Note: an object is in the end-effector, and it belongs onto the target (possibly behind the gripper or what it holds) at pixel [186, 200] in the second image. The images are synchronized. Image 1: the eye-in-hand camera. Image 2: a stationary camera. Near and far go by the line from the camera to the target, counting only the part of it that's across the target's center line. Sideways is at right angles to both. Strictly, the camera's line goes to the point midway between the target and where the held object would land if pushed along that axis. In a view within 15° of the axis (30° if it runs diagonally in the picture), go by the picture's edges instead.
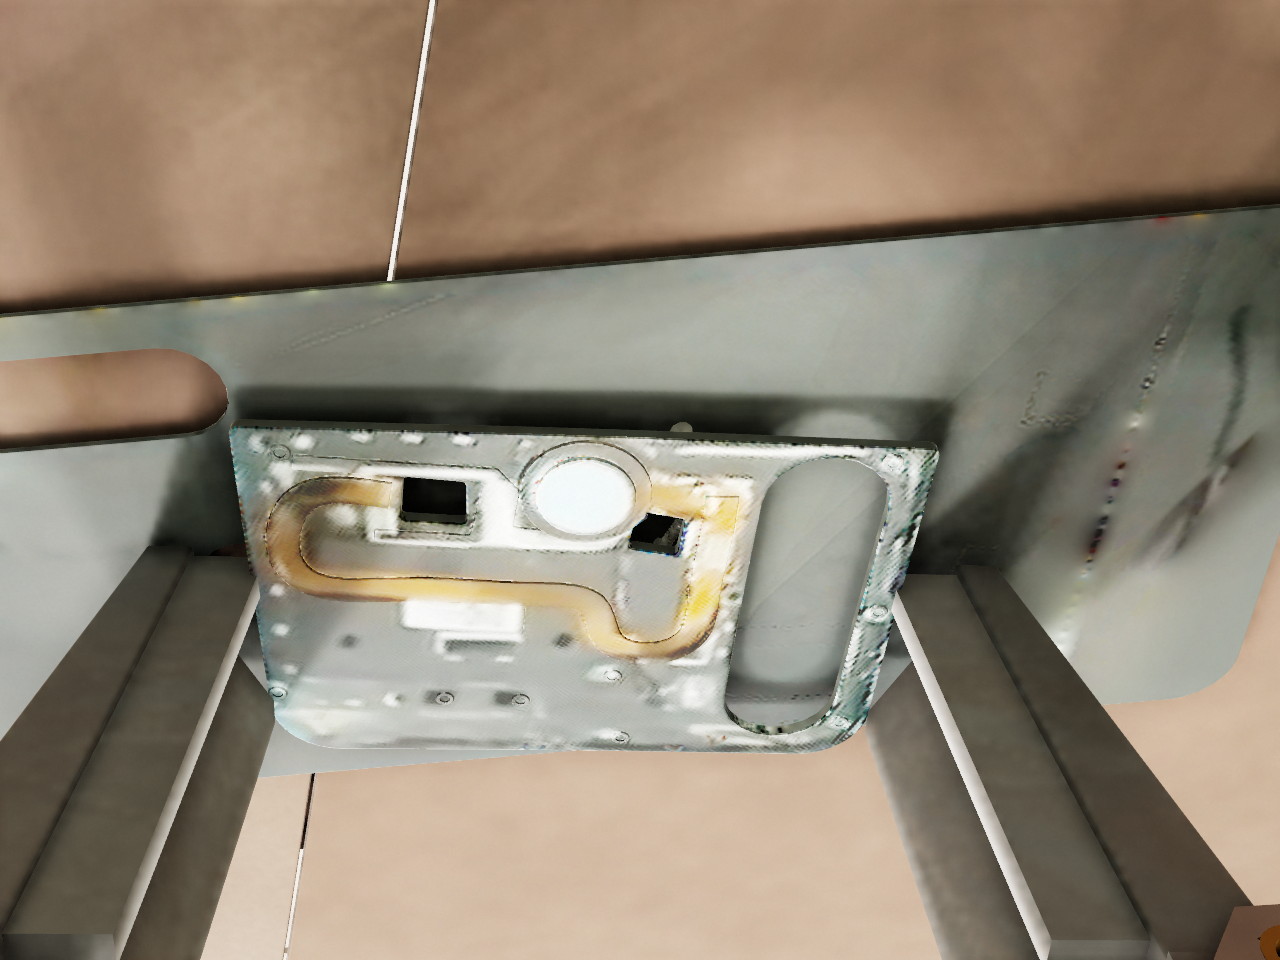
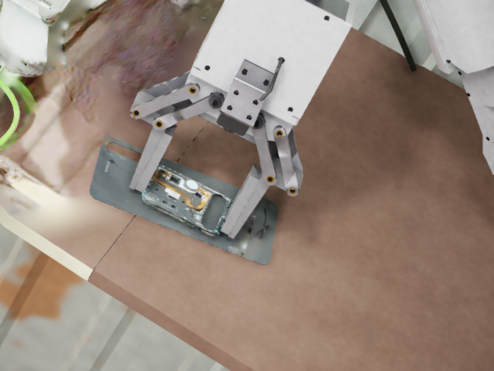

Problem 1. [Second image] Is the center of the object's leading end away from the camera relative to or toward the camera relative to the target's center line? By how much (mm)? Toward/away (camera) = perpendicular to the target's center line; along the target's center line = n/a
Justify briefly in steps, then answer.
The second image: leading end at (186, 200), target at (186, 200)
The first image: leading end at (581, 600), target at (584, 546)
Let g be the gap along the axis, d the offset away from the second image's camera, and s the offset to the right in the second image
s ≈ 0.2 mm
In the second image it looks -0.4 mm out along the axis: 0.71 g + 0.7 d = -0.4
In the first image it looks 5.8 mm out along the axis: 0.7 g - 0.71 d + 0.13 s = 5.8
Solving: g = 3.8 mm, d = -4.4 mm
Answer: toward, 4.4 mm
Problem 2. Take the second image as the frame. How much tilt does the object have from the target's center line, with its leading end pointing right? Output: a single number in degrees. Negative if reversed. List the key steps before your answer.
Leading end at (186, 200)
10 mm back along its center line: (190, 192)
If it were straight, that would be at (191, 192)
The difference has a component of 0.3 px left
At about 1.27 px/mm, that's 0.3 / 1.27 = 0.2 mm
Its back end leans asin(0.2 / 10) = 1° that way, so its leading end points right
Answer: 1
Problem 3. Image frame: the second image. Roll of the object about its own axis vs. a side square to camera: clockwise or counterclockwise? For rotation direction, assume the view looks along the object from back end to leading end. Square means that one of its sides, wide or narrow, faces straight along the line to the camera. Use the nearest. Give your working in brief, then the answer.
Across its leading end, its midline runs from (147, 181) to (225, 219)
Square to the camera, that would run from (148, 178) to (223, 222)
So it's rolled about 5° counterclockwise
Answer: counterclockwise
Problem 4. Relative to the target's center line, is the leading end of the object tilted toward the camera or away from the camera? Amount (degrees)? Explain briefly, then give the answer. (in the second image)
Leading end at (186, 200)
10 mm back along its center line: (190, 192)
If it were straight, that would be at (191, 192)
The difference has a component of 0.2 px away from the camera
At about 0.89 px/mm, that's 0.2 / 0.89 = 0.2 mm
Its back end leans asin(0.2 / 10) = 1° that way, so its leading end points toward the camera
Answer: toward, 1°
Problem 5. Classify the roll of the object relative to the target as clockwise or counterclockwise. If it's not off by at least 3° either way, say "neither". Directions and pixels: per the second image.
clockwise
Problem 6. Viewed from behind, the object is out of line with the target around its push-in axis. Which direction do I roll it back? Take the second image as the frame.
Counterclockwise
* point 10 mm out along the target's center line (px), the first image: (587, 614)
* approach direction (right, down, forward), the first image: [-0.06, -0.66, 0.75]
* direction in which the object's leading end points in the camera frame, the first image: [-0.04, -0.64, 0.77]
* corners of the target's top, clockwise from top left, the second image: (104, 133), (279, 203), (269, 267), (87, 196)
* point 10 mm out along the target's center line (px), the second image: (191, 192)
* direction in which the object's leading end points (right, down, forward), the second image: [-0.39, 0.64, 0.67]
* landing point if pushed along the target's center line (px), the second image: (184, 203)
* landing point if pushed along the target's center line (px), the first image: (580, 575)
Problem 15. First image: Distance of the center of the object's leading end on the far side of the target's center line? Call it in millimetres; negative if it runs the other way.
4.4
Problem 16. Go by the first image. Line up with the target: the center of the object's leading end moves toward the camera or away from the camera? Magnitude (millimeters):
toward, 4.4 mm
